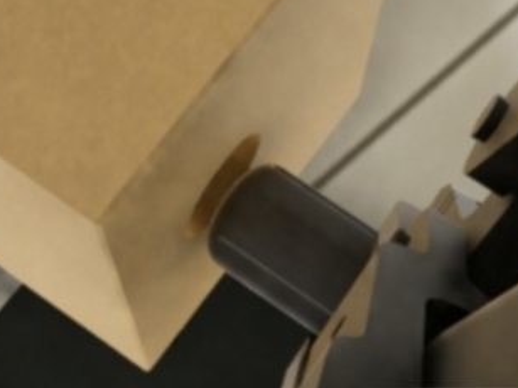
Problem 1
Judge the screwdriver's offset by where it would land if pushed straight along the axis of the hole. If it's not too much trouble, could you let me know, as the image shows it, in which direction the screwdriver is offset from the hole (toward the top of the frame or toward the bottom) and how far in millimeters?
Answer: Toward the bottom of the frame, 2 mm
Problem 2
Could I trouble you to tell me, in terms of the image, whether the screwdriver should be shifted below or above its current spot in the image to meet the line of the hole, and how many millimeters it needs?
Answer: Above, 2 mm
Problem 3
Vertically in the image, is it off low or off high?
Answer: Low
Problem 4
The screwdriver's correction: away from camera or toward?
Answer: Toward the camera.
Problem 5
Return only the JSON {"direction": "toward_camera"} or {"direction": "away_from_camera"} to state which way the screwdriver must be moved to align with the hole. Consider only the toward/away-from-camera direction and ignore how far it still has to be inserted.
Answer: {"direction": "toward_camera"}
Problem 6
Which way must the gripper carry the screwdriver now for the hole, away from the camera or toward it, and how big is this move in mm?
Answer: Toward the camera, 5 mm.
